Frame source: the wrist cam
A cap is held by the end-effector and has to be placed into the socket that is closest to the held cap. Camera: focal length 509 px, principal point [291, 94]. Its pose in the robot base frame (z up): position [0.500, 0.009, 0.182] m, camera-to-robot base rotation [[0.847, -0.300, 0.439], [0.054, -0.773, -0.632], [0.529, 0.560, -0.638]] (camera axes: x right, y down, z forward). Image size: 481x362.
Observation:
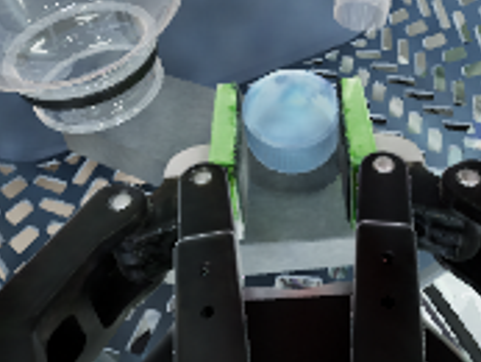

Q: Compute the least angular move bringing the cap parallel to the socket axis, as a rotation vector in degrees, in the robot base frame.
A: [-8, 0, -9]
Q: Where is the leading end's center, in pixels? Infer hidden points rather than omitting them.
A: [293, 136]
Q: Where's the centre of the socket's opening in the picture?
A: [291, 155]
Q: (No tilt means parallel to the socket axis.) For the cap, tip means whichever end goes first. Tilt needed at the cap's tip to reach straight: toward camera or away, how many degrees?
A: Toward, 12°
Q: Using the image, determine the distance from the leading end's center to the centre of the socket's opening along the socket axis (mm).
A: 9.7 mm
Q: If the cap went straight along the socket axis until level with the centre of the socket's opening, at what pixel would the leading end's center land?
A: [292, 156]
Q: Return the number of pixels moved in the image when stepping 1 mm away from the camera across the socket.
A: 2.1
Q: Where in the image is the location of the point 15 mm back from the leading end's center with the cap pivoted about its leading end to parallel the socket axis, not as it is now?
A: [295, 101]
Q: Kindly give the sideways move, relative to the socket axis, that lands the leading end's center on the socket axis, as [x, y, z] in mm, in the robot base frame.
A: [0.1, 0.0, -0.2]
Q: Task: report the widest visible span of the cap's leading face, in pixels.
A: 89 px
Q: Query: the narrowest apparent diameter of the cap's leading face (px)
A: 74 px
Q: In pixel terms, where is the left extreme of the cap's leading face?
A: [248, 134]
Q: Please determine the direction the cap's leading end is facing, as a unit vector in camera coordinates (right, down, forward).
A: [0.02, 0.62, 0.79]
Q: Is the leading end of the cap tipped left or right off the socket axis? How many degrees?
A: right, 3 deg
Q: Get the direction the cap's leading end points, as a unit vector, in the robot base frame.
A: [0.18, -0.97, -0.15]
